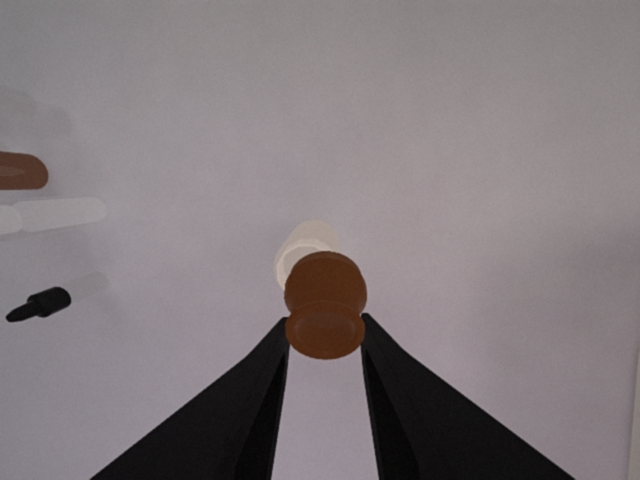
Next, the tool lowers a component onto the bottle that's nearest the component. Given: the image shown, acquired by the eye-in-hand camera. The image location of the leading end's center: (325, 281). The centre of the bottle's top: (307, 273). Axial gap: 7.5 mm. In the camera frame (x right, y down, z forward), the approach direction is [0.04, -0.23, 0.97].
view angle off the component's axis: 39 deg
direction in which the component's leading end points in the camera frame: [0.03, -0.49, 0.87]
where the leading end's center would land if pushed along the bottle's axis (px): (325, 276)
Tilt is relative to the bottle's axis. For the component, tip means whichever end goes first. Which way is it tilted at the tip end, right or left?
left
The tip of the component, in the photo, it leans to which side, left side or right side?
left
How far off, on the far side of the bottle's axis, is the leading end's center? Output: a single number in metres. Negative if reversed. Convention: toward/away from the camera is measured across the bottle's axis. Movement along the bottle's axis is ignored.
0.000
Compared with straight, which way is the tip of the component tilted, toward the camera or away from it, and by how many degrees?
Toward the camera, 15°
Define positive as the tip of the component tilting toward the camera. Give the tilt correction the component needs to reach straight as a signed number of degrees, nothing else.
-15
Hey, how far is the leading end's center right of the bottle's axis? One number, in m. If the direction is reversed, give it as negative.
0.011
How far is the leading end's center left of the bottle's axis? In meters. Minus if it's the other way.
-0.011
